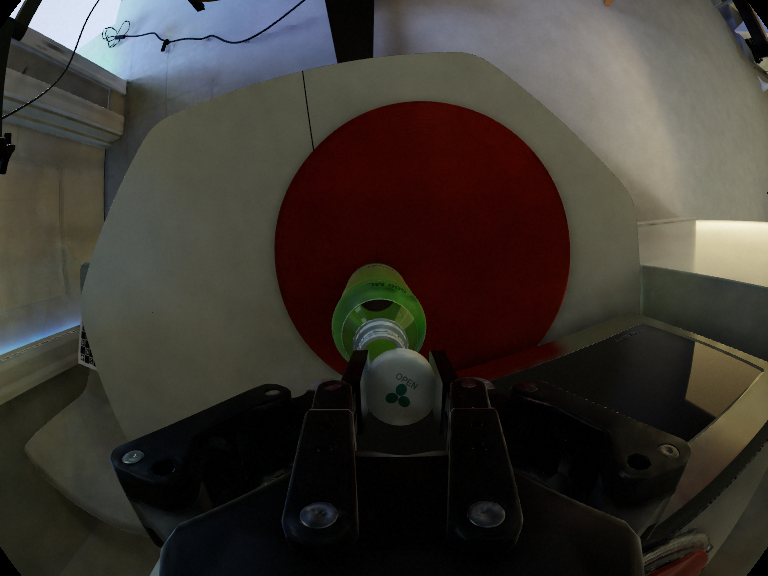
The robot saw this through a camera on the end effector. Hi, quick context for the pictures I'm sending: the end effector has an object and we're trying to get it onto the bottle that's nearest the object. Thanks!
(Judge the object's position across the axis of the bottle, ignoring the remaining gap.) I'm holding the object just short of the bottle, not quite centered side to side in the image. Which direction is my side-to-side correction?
Leftward.
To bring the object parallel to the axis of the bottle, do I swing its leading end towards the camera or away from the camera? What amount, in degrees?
towards, 12°
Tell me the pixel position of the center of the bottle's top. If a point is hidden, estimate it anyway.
(381, 358)
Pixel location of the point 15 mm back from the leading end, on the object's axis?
(400, 390)
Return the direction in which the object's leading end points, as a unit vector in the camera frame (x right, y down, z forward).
[0.05, 0.05, 1.00]
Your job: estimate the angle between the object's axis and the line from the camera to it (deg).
14°
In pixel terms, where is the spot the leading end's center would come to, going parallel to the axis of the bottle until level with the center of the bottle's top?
(395, 357)
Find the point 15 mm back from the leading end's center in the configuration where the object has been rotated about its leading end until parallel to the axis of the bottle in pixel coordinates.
(403, 397)
